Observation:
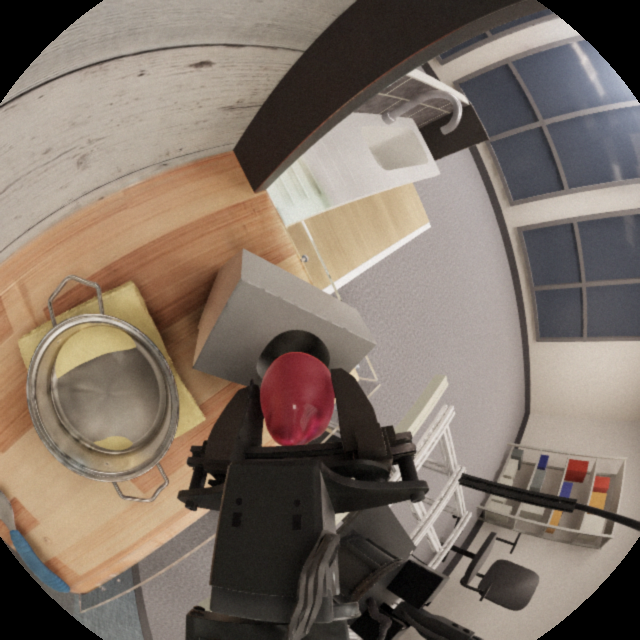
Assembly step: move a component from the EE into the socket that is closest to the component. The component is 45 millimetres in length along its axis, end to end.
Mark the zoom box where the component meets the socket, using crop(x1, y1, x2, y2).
crop(210, 310, 390, 490)
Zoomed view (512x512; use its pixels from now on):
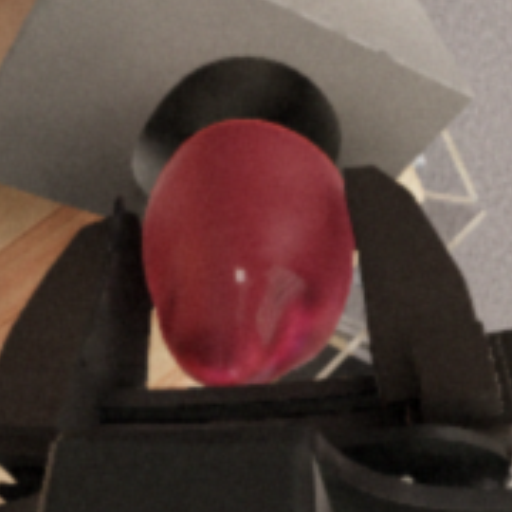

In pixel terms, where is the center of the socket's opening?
[238, 145]

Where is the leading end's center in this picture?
[249, 204]

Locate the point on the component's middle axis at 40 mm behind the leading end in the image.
[242, 373]

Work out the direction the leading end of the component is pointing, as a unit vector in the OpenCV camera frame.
[-0.03, -0.52, 0.86]

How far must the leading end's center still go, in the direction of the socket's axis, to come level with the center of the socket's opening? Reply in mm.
10.8 mm

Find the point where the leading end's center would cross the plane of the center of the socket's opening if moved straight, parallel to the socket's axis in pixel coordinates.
[240, 166]

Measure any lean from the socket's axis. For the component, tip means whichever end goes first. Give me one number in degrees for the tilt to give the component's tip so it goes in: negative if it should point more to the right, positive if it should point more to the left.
+11°

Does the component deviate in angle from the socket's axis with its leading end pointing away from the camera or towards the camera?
away

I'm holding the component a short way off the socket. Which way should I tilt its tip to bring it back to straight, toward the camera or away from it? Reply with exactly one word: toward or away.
toward

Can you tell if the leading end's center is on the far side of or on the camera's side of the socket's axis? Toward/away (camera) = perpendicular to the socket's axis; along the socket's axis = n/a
far side

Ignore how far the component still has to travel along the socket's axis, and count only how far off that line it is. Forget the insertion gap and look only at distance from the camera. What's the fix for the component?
Move it toward the camera.
